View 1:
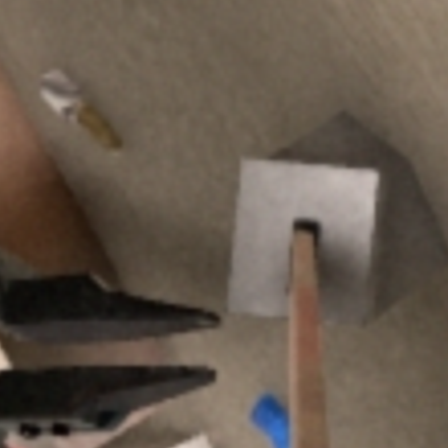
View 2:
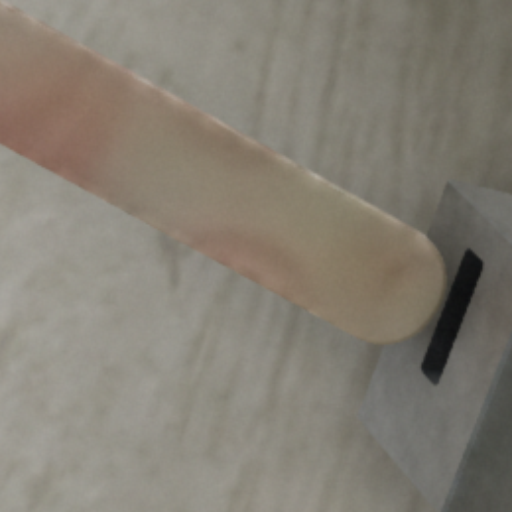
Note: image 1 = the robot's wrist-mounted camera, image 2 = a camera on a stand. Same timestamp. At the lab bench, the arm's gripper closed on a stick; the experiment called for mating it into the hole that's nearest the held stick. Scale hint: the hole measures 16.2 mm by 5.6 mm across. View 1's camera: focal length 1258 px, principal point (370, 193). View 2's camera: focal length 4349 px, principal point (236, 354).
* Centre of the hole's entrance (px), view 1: (303, 258)
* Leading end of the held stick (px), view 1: (301, 260)
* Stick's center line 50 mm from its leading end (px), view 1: (303, 330)
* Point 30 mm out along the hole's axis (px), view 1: (282, 258)
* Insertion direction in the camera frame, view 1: [0.07, 0.05, 1.00]
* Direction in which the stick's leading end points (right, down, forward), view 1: [-0.06, -0.17, 0.98]
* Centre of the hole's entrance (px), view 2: (451, 316)
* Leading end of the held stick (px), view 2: (433, 309)
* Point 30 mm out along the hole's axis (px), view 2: (224, 262)
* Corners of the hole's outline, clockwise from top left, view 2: (467, 245), (484, 263), (436, 388), (419, 369)
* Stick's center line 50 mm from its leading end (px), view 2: (72, 111)
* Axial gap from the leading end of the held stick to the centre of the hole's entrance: 3 mm
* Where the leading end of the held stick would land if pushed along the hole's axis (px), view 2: (453, 314)
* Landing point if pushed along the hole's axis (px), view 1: (303, 260)
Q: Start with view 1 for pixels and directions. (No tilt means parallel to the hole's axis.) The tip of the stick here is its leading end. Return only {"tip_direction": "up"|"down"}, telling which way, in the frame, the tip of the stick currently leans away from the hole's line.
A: {"tip_direction": "up"}
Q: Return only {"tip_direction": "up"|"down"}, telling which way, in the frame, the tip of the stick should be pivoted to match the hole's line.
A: {"tip_direction": "down"}
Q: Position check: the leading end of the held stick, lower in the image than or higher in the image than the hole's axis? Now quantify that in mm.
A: 0 mm
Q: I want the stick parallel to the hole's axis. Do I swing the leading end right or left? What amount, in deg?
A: Right, 8°
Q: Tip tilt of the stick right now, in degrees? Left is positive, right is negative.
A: +8°
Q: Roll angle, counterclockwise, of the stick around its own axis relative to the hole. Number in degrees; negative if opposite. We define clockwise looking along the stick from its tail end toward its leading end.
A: 1
